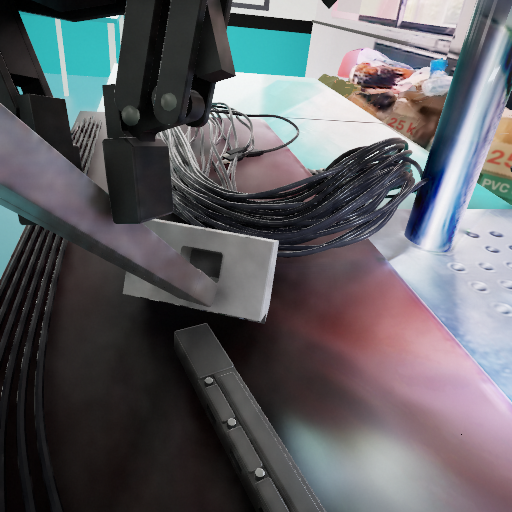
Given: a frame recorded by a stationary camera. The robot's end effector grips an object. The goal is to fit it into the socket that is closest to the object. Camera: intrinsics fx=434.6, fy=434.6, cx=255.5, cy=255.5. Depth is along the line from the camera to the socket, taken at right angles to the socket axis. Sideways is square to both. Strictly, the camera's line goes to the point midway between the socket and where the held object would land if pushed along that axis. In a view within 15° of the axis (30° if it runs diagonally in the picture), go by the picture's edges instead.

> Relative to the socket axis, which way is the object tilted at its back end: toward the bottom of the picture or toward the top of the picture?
Up
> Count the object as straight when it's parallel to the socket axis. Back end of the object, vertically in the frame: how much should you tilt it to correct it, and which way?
17°, down
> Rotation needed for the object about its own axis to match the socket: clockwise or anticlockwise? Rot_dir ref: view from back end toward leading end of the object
Anticlockwise
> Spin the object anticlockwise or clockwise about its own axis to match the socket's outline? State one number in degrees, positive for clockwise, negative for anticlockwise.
-5
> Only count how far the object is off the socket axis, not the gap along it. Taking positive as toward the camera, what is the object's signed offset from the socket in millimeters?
-4.7 mm
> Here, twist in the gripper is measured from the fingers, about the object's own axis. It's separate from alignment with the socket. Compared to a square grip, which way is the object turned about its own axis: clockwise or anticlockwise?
Clockwise
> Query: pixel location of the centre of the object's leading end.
[198, 291]
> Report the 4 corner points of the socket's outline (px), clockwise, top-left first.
[181, 245], [223, 252], [218, 283], [176, 275]
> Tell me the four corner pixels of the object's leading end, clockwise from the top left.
[185, 275], [219, 284], [211, 308], [177, 298]
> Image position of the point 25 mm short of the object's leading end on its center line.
[183, 281]
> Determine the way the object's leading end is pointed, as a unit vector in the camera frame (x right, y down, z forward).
[0.14, 0.26, 0.96]
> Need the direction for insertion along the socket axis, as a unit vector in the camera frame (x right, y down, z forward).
[0.14, -0.06, 0.99]
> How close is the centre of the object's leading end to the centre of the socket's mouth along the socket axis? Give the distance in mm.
3.3 mm
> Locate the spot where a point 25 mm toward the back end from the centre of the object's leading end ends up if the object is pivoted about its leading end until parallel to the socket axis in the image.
[182, 299]
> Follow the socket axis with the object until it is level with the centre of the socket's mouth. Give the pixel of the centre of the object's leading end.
[200, 290]
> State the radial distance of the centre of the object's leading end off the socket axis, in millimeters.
13.1 mm
